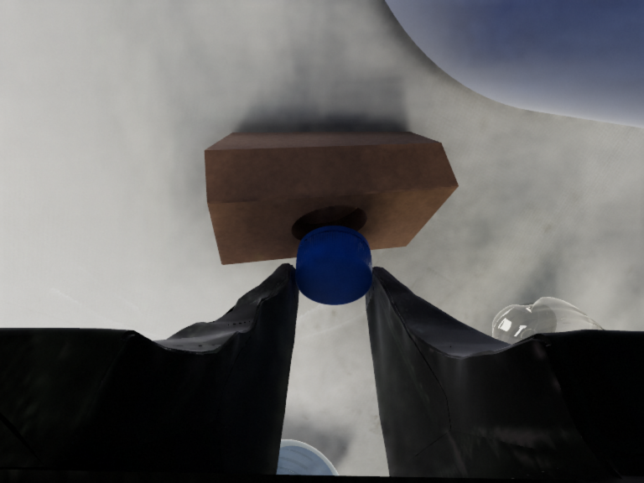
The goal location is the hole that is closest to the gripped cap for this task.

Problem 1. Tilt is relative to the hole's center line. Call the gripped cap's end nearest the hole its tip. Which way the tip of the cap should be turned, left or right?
It should be turned to the left.
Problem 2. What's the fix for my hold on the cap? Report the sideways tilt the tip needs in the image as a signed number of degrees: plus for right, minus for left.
-8°
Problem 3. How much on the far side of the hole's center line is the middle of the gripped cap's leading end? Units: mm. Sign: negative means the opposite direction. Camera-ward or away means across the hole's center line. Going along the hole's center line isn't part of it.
7.1
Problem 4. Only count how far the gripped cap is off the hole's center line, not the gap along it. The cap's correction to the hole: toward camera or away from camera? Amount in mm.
Toward camera, 7.1 mm.
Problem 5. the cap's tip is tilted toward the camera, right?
no
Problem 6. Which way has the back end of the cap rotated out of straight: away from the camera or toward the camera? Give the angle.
Toward the camera, 24°
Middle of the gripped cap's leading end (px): (333, 253)
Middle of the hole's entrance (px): (329, 225)
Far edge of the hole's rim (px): (332, 241)
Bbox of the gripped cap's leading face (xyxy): [297, 225, 370, 277]
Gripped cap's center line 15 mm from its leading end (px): (333, 281)
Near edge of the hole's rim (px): (325, 207)
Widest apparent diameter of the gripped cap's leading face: 73 px
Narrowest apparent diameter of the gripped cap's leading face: 52 px
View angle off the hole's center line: 64°
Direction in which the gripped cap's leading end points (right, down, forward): [0.02, -0.68, 0.73]
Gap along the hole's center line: 8.9 mm
